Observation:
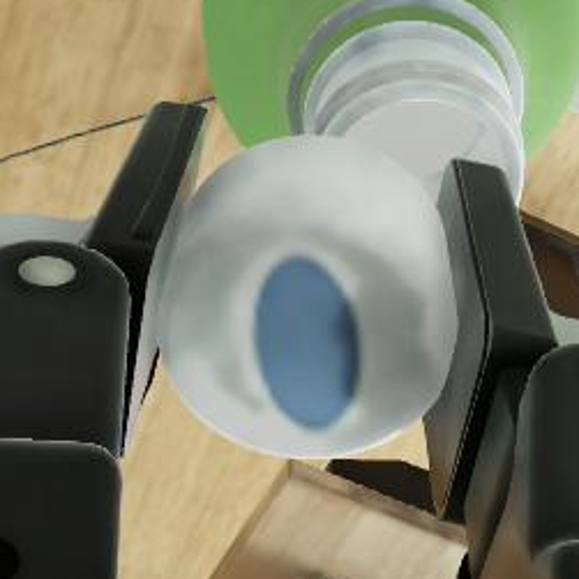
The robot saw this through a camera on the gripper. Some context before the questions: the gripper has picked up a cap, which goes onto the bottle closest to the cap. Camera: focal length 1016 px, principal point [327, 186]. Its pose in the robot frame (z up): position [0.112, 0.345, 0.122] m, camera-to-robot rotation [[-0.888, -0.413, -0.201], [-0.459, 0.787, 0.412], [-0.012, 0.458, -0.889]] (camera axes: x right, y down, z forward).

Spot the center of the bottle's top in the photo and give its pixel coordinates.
[418, 185]
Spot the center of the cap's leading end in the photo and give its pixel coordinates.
[312, 257]
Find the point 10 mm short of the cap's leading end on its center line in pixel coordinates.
[309, 307]
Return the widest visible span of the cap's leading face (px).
269
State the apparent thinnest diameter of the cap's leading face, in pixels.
232
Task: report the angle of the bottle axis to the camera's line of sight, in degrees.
27
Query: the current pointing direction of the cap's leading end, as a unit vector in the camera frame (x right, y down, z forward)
[0.02, -0.44, 0.90]
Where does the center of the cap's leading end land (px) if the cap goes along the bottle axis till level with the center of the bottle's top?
[314, 202]
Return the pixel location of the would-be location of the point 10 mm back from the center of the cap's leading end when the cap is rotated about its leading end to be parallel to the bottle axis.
[309, 308]
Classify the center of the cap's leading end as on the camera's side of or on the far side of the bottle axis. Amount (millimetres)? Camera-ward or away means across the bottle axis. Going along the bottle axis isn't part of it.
2 mm to the far side
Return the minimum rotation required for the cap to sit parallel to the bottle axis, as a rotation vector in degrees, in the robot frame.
[-1, -1, 0]
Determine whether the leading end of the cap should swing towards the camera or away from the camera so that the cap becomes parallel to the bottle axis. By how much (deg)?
1° towards
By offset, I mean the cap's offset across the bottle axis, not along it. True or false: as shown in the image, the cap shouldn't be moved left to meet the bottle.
True
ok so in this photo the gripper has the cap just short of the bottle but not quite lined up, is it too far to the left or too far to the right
too far to the left
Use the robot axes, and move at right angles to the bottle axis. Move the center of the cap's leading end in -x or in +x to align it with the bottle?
-x
